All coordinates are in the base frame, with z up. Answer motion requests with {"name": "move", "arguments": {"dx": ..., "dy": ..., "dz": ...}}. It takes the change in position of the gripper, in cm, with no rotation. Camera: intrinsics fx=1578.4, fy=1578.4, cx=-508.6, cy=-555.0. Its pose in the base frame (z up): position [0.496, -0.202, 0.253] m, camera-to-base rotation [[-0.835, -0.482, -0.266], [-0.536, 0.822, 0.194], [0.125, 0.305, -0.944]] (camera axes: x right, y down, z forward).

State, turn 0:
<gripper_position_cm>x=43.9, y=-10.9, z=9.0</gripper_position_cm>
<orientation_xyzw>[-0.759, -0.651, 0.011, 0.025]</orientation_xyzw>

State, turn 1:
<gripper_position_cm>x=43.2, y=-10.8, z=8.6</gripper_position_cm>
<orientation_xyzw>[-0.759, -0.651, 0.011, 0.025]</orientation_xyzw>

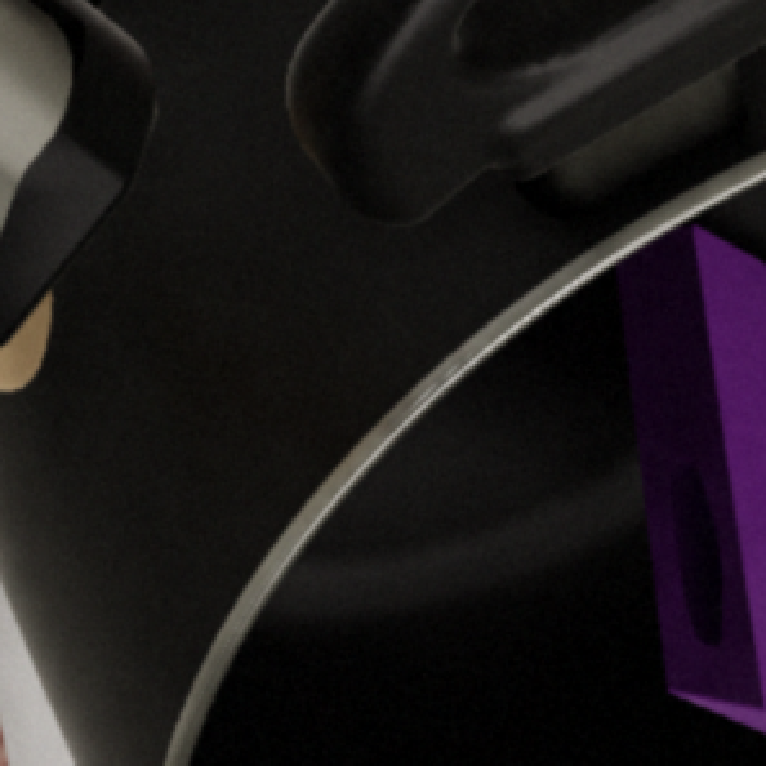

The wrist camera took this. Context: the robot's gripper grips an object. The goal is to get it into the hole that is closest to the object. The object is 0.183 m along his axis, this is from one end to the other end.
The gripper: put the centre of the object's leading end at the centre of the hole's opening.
{"name": "move", "arguments": {"dx": -16.6, "dy": -0.7, "dz": -0.6}}
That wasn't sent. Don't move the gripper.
{"name": "move", "arguments": {"dx": 0.0, "dy": 0.0, "dz": 0.0}}
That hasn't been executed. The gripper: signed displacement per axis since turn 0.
x=-0.7, y=0.1, z=-0.4
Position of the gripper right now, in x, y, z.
x=43.2, y=-10.8, z=8.6
